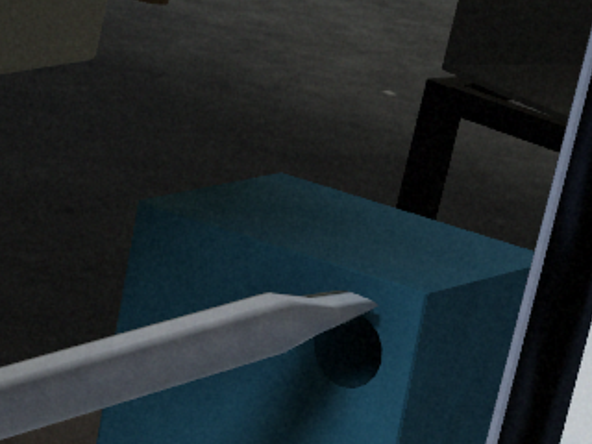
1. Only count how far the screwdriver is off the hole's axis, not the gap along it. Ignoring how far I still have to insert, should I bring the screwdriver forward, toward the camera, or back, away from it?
I should bring it back.
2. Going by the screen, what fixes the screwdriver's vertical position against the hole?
Bring it lower
